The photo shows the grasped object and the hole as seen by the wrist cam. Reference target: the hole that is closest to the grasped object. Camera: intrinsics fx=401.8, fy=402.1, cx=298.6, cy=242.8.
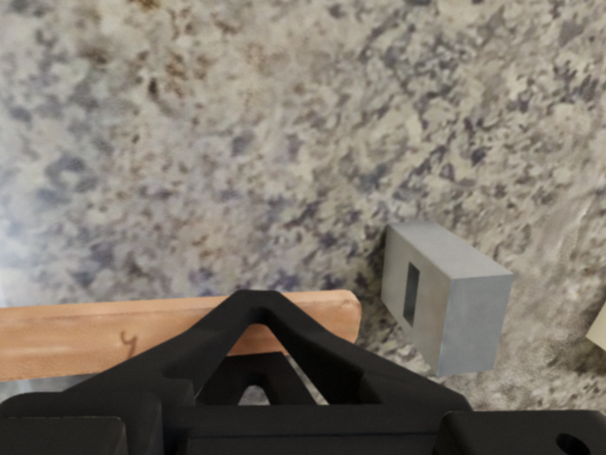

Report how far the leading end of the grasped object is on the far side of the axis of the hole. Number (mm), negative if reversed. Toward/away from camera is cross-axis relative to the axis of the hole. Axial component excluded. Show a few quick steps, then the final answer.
Leading end at [356, 319], hole at [410, 294]
Gap along the axis ≈ 22.5 mm
Pushed straight in, it lands at [417, 313]
Its miss has a component of 3.6 px toward the camera
Scale that way ≈ 1.18 px/mm
Offset = 3.6 / 1.18 = 3.1 mm
Answer: -3.1
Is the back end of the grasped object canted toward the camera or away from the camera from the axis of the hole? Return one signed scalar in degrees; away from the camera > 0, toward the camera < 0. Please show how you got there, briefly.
If it were straight, the grasped object would be seen about 74° from end-on
It's seen about 67° from end-on
Its back end leans 74 - 67 = 7° toward the camera, so its leading end points away from the camera
Answer: -7
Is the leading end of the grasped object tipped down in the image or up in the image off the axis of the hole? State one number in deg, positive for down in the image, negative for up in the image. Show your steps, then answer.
Leading end at [356, 319]
50 mm back along its center line: [209, 329]
If it were straight, that would be at [209, 333]
The difference has a component of 3.7 px up in the image
At about 3.18 px/mm, that's 3.7 / 3.18 = 1.2 mm
Its back end leans asin(1.2 / 50) = 1° that way, so its leading end points down in the image
Answer: 1
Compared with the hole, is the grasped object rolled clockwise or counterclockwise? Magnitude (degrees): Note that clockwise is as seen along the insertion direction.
Clockwise, 3°
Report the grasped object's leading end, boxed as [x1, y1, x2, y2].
[349, 293, 363, 344]
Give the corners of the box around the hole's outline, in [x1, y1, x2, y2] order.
[402, 260, 419, 328]
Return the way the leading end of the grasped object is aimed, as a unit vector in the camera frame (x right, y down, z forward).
[0.96, -0.02, 0.26]
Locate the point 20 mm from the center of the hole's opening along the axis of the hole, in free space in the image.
[358, 299]
